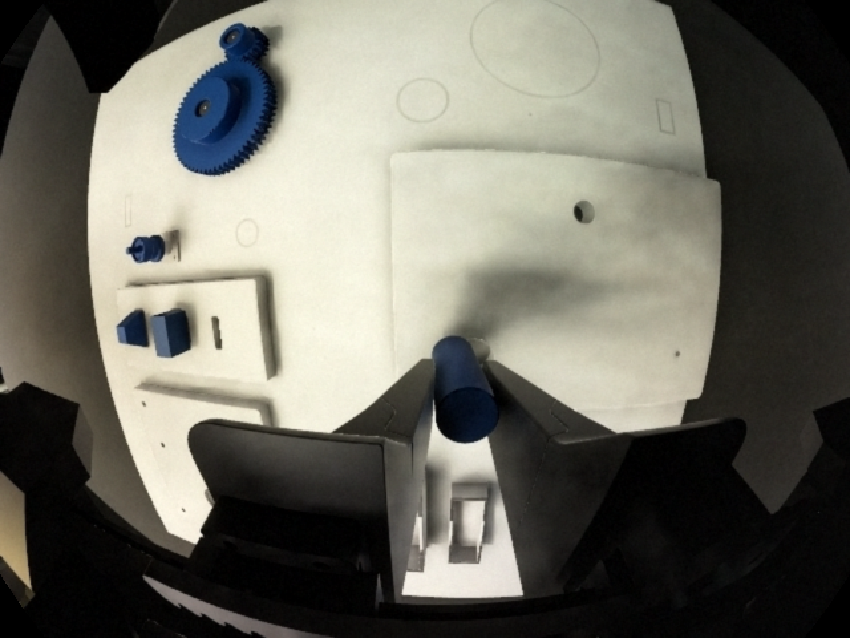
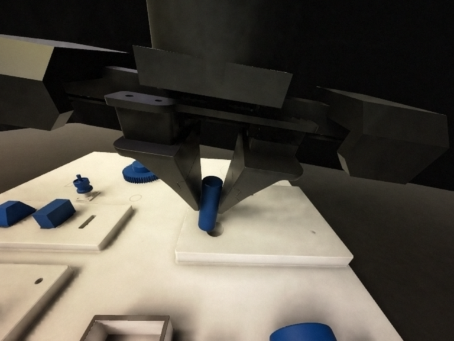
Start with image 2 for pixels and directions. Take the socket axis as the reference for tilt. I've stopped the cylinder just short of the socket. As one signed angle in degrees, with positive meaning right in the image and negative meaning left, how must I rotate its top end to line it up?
-5.1°

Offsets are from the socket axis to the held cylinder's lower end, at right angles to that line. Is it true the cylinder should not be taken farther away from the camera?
Yes

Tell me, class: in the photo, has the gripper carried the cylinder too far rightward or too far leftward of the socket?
It has carried it too far leftward.

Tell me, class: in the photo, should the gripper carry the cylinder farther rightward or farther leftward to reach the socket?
It should carry it farther rightward.

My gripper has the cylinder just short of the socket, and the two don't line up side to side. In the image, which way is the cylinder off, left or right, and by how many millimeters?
Left, 7.9 mm
